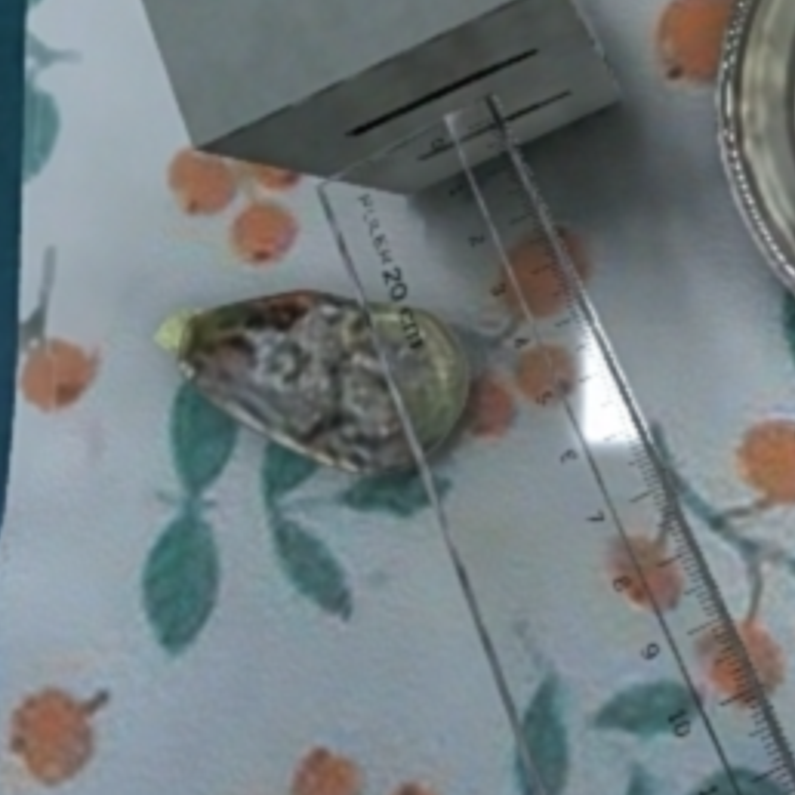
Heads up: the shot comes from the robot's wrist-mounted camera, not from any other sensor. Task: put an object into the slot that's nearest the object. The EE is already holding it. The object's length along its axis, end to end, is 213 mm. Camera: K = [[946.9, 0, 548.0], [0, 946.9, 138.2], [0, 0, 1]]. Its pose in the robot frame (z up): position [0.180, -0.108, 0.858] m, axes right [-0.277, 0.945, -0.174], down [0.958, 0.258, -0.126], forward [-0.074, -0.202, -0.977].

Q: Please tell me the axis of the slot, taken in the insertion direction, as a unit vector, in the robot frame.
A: [-0.77, -0.63, 0.00]
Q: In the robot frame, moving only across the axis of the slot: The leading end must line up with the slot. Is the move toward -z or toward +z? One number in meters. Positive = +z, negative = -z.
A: -0.0071
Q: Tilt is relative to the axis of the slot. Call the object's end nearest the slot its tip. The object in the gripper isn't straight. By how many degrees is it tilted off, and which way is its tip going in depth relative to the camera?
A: 11.8°, tip away from the camera
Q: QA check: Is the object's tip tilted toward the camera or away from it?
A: The tip is tilted 11.8° away from the camera.
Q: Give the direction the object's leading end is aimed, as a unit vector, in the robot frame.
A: [-0.72, -0.67, -0.20]
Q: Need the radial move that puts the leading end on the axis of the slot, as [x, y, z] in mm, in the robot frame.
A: [-5.4, 6.5, -7.1]
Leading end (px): [402, 138]
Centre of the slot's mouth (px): [440, 93]
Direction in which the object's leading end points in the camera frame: [-0.40, -0.83, 0.38]
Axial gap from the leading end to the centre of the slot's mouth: 0.0068 m
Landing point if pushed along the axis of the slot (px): [389, 105]
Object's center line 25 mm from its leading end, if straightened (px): [451, 262]
